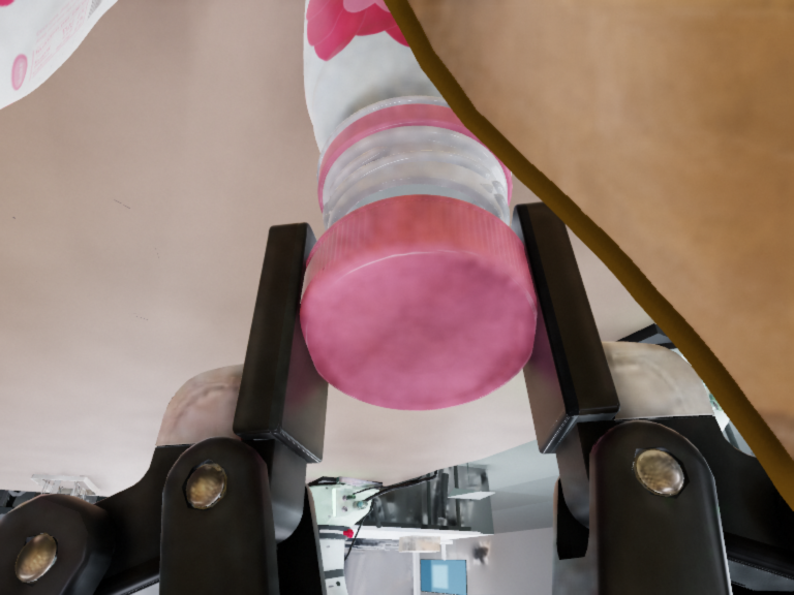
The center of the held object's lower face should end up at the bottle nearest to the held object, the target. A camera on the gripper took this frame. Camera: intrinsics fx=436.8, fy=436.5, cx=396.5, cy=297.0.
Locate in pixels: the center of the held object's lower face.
x=417, y=296

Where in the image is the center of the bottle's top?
x=415, y=243

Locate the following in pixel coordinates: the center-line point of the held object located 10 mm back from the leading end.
x=418, y=336

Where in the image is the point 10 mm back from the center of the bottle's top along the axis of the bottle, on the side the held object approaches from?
x=417, y=285

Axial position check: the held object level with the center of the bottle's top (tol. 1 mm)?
no

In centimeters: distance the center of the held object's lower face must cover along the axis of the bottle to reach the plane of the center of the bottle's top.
1.3 cm

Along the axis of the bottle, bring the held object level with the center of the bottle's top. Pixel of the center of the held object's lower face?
x=415, y=242

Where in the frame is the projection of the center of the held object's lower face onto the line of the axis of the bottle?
x=417, y=297

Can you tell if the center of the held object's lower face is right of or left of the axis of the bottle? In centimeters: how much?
0.0 cm

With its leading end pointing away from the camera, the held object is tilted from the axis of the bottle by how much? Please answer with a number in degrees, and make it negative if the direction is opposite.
15

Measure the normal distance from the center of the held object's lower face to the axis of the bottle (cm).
0.0
